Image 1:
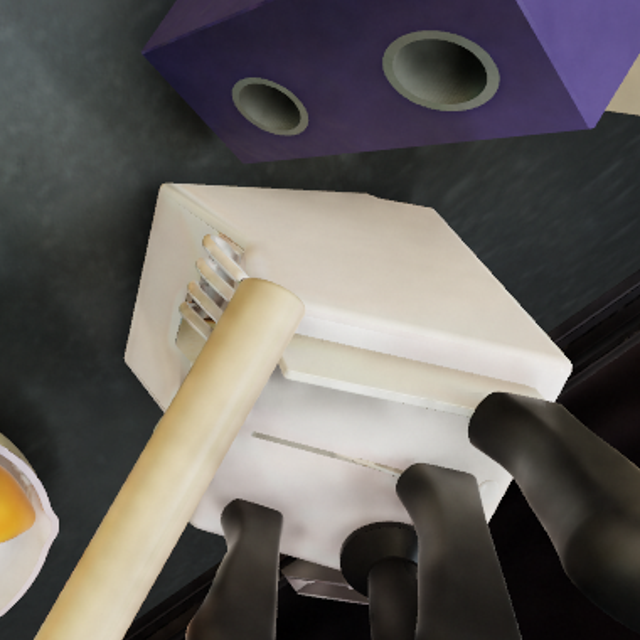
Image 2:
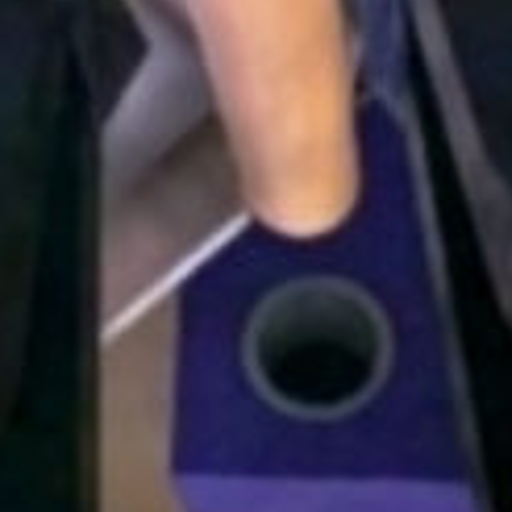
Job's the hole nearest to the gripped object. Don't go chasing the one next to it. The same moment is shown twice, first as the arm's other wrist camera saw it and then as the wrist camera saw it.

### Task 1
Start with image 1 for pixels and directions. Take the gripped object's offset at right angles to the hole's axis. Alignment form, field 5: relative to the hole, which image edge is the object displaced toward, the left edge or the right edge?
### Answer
Left edge
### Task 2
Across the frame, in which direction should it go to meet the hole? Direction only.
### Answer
right
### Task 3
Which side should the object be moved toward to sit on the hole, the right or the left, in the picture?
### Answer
right
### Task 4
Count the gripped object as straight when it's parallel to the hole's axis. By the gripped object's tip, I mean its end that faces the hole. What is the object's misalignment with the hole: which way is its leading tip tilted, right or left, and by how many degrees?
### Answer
Left, 3 degrees
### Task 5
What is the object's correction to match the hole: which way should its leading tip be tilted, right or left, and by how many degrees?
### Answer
Right, 3 degrees
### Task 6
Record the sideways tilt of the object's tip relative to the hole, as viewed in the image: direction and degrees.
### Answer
Left, 3°
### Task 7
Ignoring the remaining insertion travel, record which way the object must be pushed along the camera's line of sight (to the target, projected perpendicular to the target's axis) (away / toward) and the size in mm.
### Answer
Toward, 6 mm
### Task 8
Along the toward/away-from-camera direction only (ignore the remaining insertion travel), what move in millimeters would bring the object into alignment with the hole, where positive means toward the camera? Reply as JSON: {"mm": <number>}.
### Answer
{"mm": 6}
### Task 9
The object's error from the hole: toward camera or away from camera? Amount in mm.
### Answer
Away from camera, 6 mm.
